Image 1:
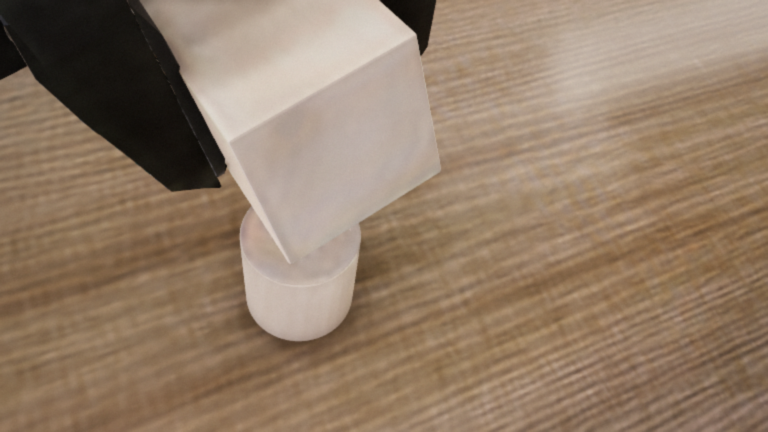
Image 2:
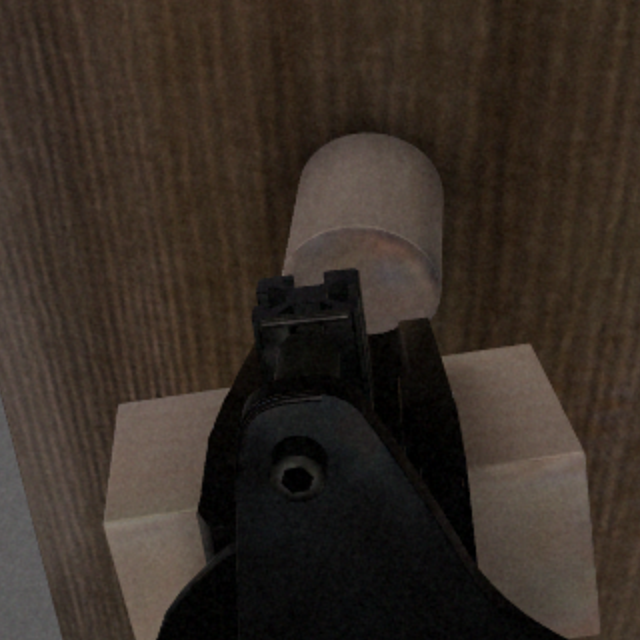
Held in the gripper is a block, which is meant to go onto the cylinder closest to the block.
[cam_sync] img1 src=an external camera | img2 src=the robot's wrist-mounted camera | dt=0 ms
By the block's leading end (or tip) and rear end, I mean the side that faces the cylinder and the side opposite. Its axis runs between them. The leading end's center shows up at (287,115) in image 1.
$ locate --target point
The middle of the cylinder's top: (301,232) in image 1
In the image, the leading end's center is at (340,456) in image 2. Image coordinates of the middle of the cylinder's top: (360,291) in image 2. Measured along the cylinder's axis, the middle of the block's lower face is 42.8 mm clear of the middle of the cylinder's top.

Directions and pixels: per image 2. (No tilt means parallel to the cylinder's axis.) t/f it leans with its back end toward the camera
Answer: true

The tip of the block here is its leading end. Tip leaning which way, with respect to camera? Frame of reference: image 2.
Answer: Away from the camera.

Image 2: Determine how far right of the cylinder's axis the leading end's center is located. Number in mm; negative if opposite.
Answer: 0

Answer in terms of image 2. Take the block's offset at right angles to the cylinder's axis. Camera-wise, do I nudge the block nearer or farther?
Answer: farther

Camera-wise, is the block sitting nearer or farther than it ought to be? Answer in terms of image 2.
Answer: nearer

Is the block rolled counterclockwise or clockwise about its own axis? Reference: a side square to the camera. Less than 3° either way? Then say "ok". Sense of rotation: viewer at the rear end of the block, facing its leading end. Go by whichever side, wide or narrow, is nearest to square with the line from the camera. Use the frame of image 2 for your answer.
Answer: ok

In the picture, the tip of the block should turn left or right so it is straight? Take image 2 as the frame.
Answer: right

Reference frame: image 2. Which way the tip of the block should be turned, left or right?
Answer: It should be turned to the right.
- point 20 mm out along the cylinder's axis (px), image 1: (302,182)
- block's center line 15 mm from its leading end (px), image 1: (263,53)
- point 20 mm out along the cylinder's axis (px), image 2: (352,367)
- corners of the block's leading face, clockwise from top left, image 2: (117,402), (536,340), (548,506), (155,565)
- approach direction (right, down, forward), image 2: [0.08, -0.59, 0.80]
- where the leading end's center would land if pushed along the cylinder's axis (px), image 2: (359,277)
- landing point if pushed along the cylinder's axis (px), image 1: (288,237)

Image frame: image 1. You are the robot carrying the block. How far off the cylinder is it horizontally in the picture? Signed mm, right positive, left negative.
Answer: -3 mm
